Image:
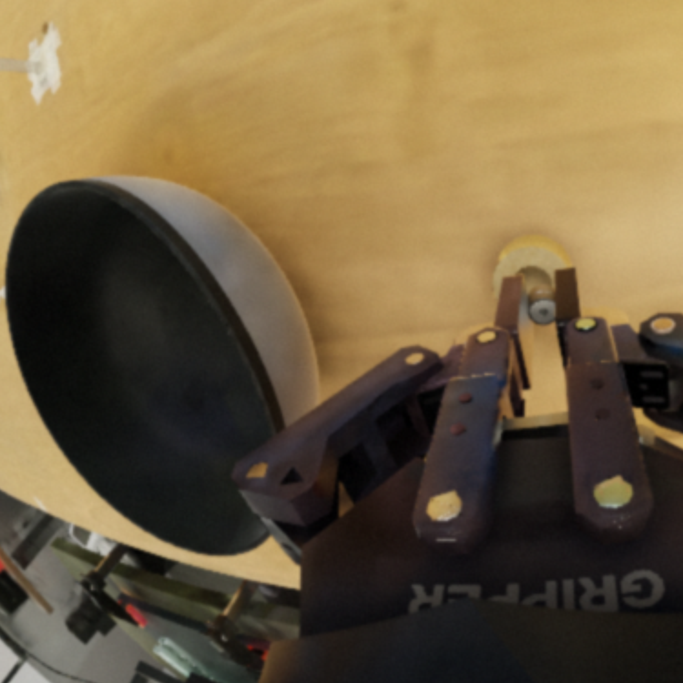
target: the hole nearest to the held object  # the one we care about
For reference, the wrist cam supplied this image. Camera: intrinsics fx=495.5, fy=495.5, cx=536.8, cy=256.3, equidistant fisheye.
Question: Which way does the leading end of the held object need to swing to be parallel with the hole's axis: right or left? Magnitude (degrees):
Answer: right, 4 degrees
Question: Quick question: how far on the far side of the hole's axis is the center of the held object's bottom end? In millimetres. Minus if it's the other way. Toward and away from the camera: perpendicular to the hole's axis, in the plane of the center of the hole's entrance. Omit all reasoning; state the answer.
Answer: -5.1
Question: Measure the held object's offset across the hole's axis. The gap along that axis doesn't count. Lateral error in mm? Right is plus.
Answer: 4.7 mm
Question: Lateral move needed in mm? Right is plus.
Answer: -4.7 mm
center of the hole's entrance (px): [532, 284]
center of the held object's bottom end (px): [543, 297]
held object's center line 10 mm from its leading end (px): [543, 311]
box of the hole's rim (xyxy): [512, 266, 551, 302]
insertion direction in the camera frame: [0.05, -0.32, 0.95]
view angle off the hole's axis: 22 degrees
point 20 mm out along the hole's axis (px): [528, 305]
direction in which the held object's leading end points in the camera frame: [0.00, -0.38, 0.92]
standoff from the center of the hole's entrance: 22.8 mm
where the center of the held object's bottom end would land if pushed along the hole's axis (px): [545, 273]
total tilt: 5 degrees
